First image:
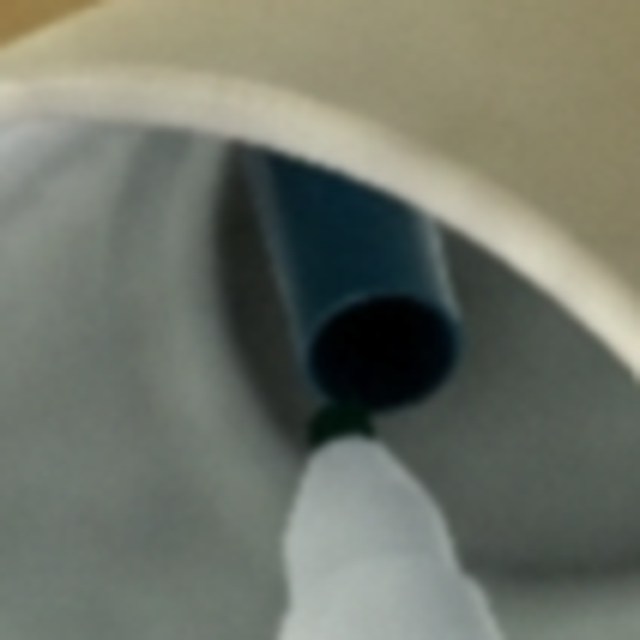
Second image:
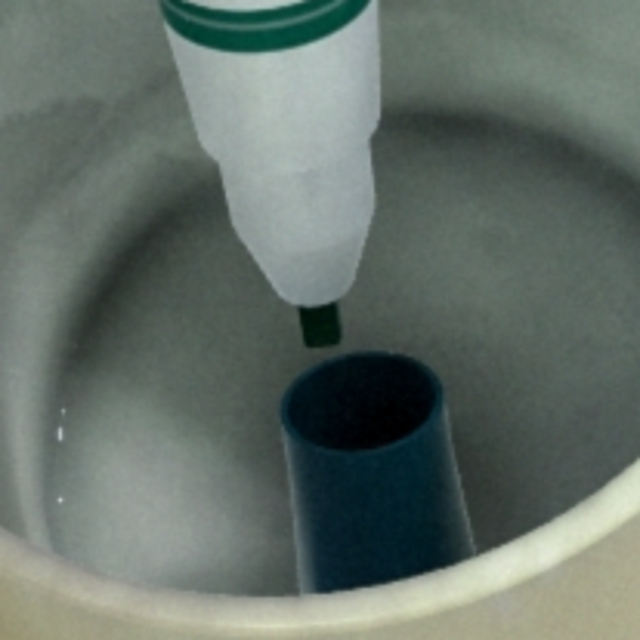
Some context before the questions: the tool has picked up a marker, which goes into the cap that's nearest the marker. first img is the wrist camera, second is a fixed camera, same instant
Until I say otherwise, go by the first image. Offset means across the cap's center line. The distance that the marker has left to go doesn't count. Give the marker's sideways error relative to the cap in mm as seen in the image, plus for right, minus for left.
-4 mm
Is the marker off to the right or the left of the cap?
It's off to the left.
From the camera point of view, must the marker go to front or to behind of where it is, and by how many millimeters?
To behind, 6 mm
